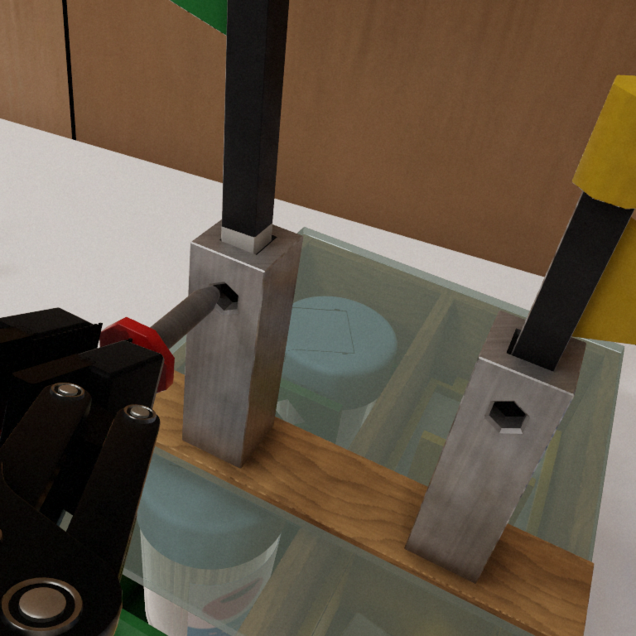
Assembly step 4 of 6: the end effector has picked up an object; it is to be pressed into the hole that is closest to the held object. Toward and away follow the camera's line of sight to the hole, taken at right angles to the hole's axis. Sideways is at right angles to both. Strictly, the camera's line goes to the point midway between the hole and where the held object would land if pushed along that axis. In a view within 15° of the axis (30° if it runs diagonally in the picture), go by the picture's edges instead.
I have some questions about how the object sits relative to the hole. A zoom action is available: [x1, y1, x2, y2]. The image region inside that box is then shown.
[110, 220, 260, 370]
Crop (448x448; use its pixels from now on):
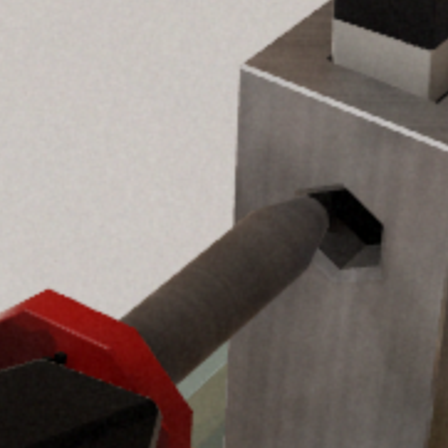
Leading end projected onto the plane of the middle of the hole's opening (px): [342, 186]
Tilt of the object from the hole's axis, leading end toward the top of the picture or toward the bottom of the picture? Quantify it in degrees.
Down, 1°
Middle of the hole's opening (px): [338, 233]
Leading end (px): [312, 213]
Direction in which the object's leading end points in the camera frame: [0.42, -0.49, 0.76]
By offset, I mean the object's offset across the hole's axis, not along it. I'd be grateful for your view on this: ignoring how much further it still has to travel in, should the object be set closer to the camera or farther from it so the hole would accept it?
farther
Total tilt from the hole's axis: 1°
